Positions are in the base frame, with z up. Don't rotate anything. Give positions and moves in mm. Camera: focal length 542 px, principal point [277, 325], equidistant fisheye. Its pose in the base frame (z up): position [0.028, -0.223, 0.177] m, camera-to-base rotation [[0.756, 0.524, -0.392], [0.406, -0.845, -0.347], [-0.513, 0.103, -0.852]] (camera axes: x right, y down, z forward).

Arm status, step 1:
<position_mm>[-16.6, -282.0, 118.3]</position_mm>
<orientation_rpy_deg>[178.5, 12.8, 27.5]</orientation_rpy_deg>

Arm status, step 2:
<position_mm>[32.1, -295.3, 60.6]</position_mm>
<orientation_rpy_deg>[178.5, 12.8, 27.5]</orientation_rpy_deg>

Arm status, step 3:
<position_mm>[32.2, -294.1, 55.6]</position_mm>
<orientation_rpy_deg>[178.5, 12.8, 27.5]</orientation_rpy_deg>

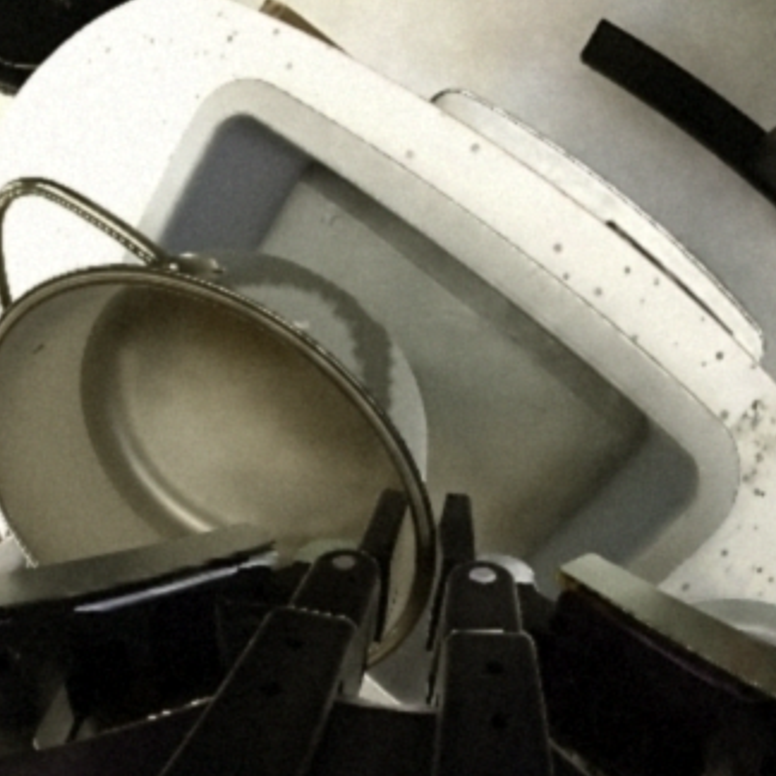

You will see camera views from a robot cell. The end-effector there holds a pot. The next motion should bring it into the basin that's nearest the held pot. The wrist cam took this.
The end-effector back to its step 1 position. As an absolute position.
[-16.6, -282.0, 118.3]
